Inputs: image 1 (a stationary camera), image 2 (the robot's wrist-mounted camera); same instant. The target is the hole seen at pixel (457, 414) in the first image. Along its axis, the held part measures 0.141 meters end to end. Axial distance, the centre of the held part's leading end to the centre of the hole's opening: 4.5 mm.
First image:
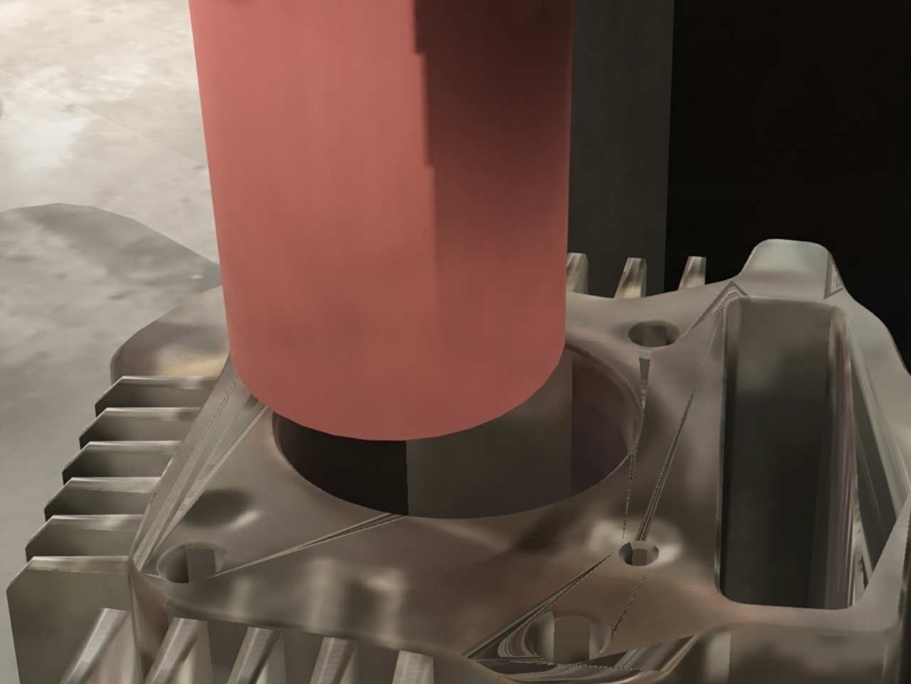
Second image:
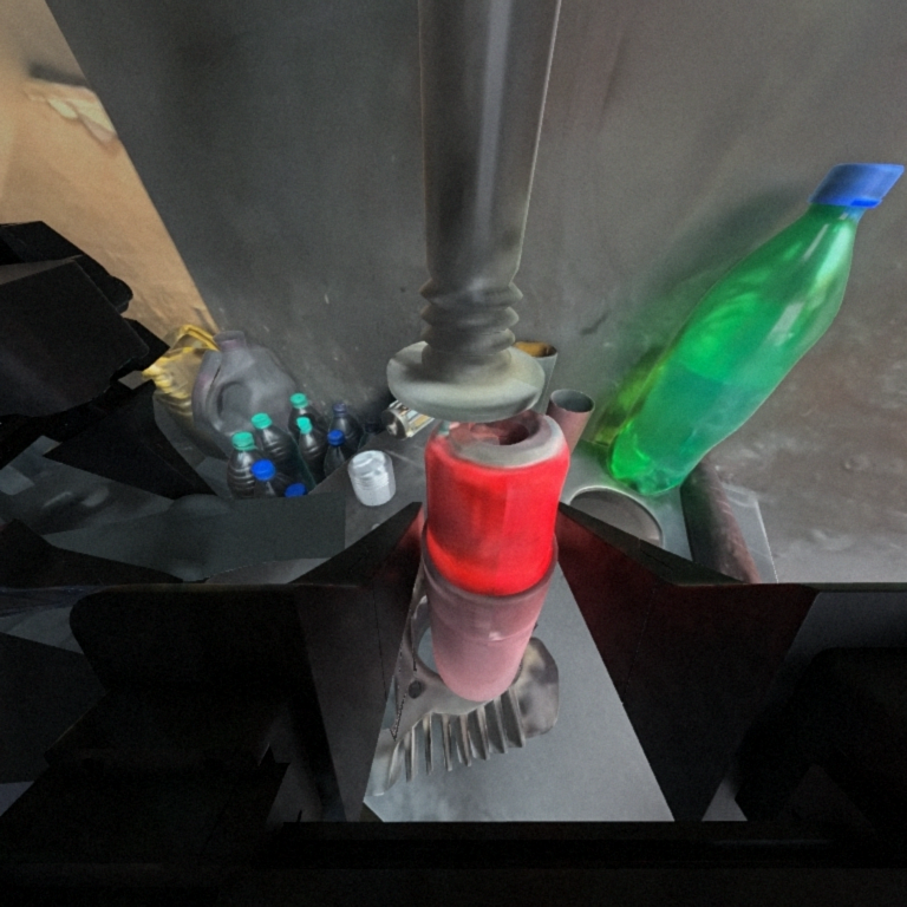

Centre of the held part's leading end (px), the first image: (397, 331)
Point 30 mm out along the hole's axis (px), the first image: (453, 209)
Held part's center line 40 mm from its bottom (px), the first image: (385, 78)
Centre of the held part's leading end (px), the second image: (476, 646)
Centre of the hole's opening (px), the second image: (453, 625)
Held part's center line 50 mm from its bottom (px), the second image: (481, 600)
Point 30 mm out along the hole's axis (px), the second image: (455, 608)
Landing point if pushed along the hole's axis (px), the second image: (475, 648)
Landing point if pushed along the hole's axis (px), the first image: (398, 360)
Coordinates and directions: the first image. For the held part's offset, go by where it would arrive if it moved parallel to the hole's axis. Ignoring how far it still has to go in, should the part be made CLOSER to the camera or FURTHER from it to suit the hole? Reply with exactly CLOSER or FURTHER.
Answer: CLOSER
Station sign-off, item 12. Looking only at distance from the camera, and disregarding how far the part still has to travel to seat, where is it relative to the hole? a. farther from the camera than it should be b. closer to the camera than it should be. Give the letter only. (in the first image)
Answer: a
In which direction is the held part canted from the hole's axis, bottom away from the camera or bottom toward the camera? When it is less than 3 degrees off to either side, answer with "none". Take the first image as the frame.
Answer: Away
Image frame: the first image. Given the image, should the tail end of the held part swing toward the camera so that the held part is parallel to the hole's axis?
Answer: No
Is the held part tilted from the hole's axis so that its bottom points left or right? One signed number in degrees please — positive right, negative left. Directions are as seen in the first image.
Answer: 0
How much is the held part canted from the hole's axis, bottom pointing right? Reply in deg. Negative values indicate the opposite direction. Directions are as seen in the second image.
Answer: +2
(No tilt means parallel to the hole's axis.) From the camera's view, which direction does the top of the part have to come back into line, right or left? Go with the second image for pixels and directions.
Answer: Right
